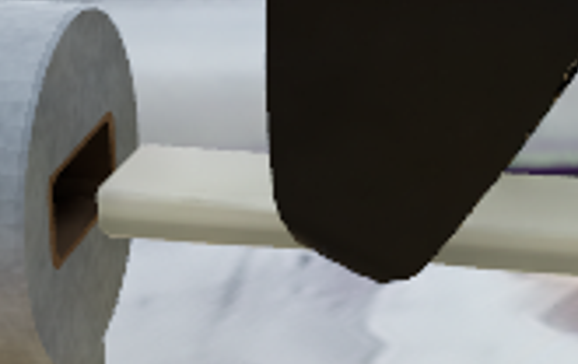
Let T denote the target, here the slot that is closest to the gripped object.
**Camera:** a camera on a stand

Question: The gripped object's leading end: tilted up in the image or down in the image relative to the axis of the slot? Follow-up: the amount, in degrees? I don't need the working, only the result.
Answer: 0.5° up
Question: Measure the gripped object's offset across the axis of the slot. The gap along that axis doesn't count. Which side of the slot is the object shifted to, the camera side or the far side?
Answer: The far side, 2 mm.
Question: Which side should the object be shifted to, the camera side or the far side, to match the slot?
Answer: The camera side, 2 mm.
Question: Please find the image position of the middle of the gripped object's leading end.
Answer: (115, 188)
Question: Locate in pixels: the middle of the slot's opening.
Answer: (83, 189)
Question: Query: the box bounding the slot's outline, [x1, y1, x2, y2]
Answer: [51, 115, 113, 263]
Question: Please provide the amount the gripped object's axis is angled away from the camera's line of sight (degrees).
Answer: 71.7
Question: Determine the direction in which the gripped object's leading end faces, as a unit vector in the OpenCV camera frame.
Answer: [-0.95, -0.09, 0.31]
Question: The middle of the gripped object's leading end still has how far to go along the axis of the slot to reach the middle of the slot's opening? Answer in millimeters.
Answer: 2 mm
